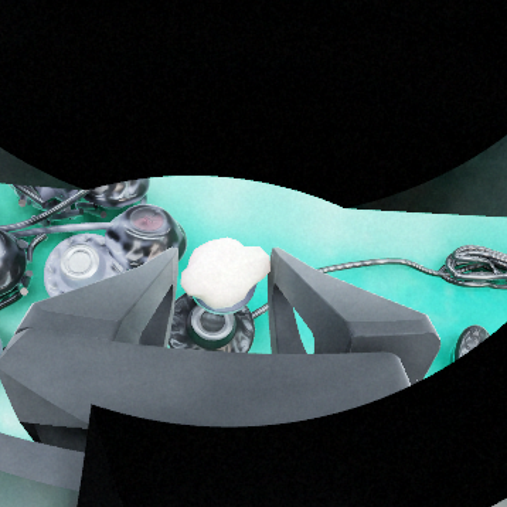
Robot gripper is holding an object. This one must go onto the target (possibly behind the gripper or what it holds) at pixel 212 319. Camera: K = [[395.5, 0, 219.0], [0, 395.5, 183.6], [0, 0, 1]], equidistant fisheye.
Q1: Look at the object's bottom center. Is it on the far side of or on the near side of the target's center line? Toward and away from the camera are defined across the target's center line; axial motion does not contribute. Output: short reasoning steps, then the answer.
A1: Bottom at [222, 281], target at [212, 319]
Gap along the axis ≈ 27.0 mm
Pushed straight on, it lands at [215, 305]
Its miss has a component of 14.4 px to the far side
Scale that way ≈ 2.19 px/mm
Offset = 14.4 / 2.19 = 6.6 mm
Final answer: Far side
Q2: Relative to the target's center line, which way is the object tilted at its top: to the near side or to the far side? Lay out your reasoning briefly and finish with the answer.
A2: If it were straight, the object would be seen about 24° from end-on
It's seen about 10° from end-on
Its top leans 24 - 10 = 14° to the near side, so its bottom points to the far side
Final answer: Near side
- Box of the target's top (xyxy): [190, 299, 234, 340]
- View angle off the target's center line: 18 degrees
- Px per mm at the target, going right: 2.4
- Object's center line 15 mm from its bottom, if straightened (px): [227, 264]
